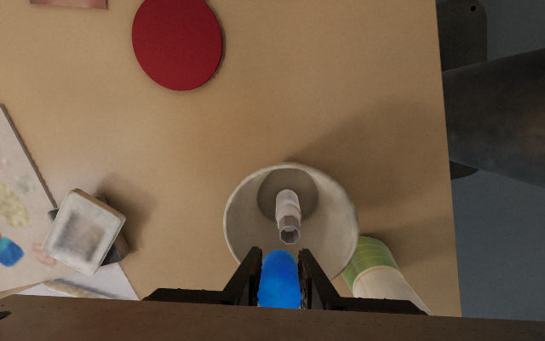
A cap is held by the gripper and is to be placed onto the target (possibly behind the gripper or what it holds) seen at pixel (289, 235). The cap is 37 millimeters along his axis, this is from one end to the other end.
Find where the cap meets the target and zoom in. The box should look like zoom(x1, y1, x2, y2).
zoom(180, 171, 350, 341)
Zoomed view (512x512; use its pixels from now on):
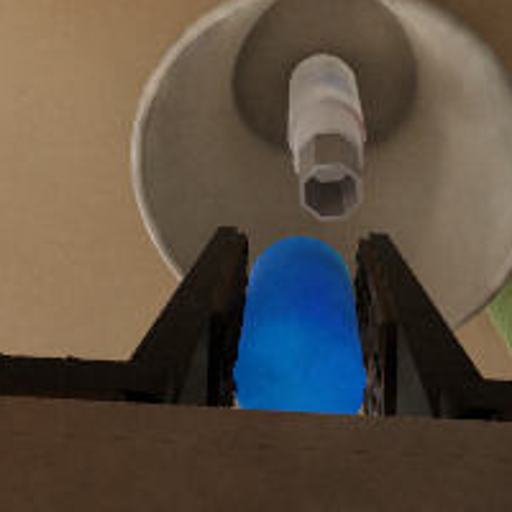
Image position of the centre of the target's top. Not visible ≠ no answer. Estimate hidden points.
[331, 192]
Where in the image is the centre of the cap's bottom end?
[300, 286]
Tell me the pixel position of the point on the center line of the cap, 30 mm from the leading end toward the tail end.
[299, 362]
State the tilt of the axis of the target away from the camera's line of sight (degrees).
30°
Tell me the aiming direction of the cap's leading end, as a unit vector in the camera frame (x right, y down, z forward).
[0.03, -0.06, 1.00]
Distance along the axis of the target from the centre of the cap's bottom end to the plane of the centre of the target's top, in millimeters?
36.2 mm
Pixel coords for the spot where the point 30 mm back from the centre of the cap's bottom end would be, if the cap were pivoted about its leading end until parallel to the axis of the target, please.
[300, 390]
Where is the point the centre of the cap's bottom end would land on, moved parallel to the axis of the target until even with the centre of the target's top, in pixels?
[300, 202]
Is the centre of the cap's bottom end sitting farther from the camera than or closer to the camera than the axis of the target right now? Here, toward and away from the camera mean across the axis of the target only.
Farther
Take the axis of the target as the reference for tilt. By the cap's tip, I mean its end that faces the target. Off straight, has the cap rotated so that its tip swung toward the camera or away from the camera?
Away from the camera
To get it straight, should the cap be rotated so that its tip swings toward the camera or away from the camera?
Toward the camera
